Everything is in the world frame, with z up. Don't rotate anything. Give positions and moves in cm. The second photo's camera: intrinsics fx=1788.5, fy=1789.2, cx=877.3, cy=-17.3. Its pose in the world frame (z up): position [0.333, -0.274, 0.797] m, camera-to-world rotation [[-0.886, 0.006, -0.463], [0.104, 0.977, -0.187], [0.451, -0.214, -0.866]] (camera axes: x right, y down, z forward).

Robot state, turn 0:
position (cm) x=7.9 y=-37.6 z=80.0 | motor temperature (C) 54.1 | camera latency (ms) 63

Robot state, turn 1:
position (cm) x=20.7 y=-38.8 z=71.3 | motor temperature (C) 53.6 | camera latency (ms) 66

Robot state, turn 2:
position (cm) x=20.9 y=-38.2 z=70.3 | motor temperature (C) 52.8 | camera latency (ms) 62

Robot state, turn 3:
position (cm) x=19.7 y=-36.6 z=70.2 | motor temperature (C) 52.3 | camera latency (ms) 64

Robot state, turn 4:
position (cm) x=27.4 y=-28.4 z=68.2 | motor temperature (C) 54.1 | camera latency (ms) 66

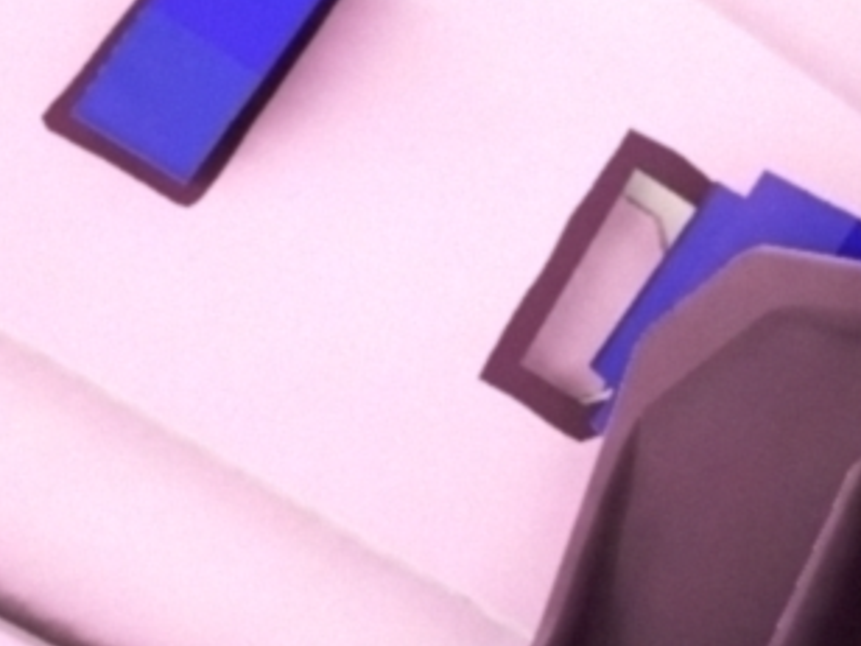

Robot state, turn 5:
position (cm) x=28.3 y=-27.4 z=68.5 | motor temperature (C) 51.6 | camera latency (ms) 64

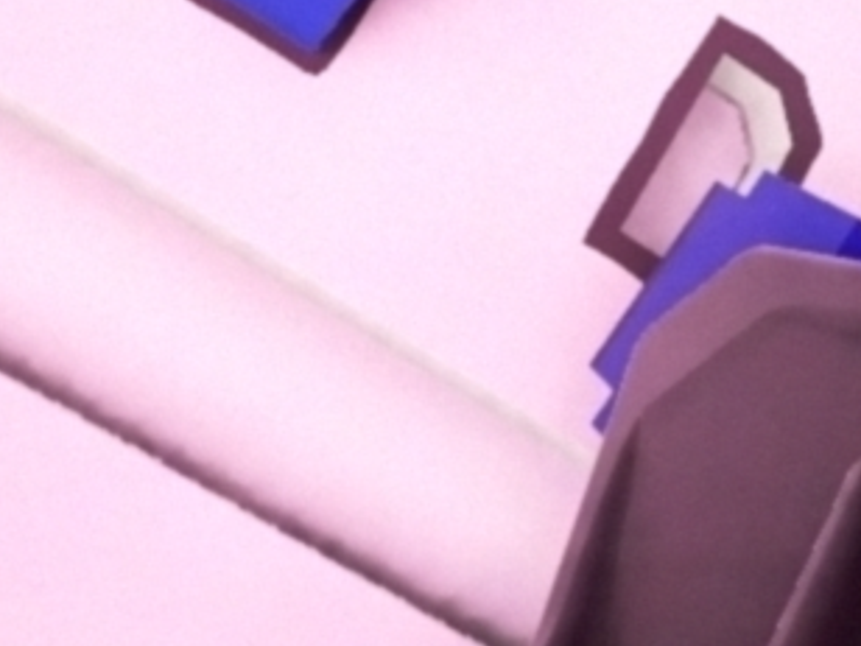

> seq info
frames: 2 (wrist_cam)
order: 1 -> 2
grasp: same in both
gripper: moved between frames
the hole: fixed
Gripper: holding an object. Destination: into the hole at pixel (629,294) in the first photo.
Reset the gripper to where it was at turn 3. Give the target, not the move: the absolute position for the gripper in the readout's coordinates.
x=19.7 y=-36.6 z=70.2
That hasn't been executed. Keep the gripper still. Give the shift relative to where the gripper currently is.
x=0.0 y=0.0 z=0.0
